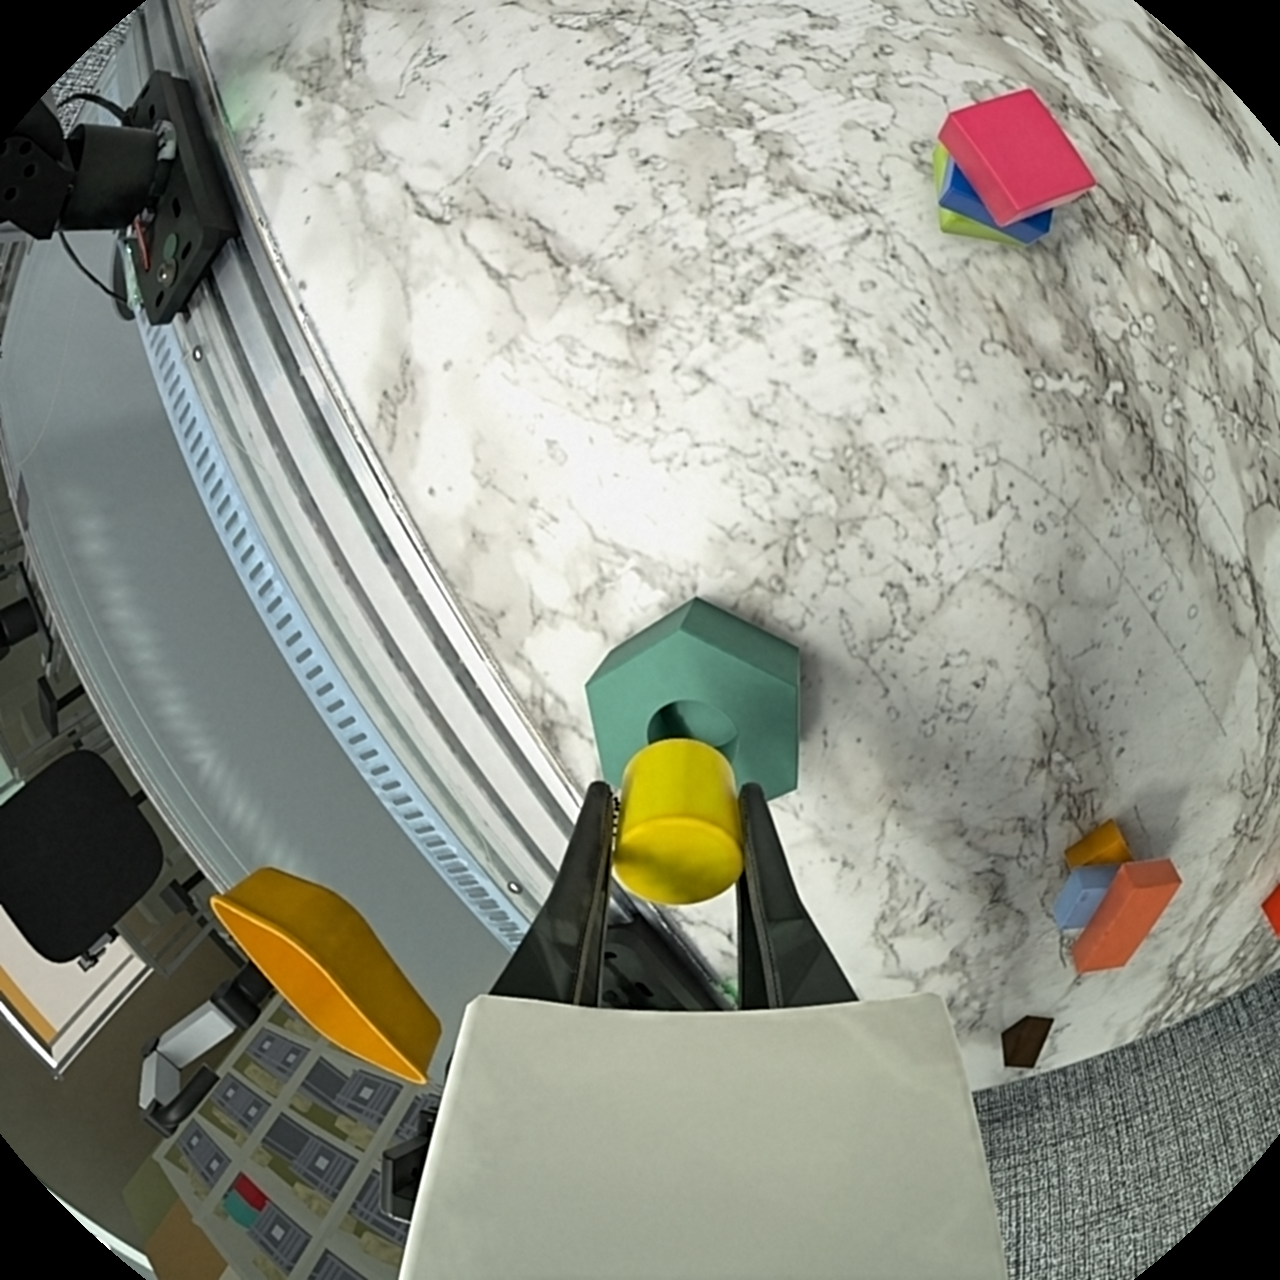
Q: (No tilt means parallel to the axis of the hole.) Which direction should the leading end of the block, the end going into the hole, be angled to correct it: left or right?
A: right

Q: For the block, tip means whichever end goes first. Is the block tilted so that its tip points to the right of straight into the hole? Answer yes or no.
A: no

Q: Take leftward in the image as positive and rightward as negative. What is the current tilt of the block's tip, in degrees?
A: 12°

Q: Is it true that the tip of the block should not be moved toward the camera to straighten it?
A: No

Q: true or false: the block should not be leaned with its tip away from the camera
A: true

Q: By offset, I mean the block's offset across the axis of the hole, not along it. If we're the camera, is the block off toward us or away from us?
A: toward us

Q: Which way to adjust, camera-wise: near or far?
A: Far.
